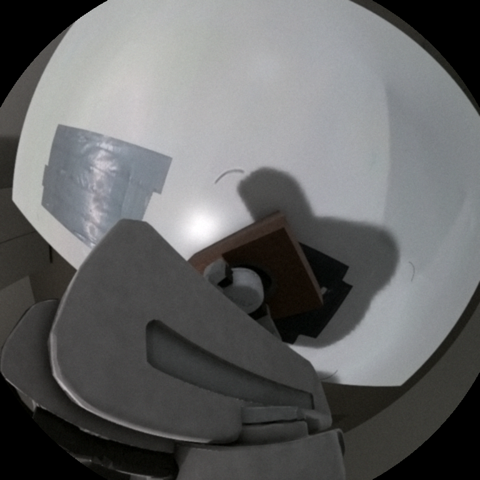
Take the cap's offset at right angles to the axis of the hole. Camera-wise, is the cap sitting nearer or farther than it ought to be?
nearer
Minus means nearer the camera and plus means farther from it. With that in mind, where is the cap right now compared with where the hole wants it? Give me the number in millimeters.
-7 mm
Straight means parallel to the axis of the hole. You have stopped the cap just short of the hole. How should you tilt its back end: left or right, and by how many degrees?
Left, 16°
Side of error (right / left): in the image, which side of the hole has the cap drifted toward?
Left
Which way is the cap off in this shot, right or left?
It's off to the left.
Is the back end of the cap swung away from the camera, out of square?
No
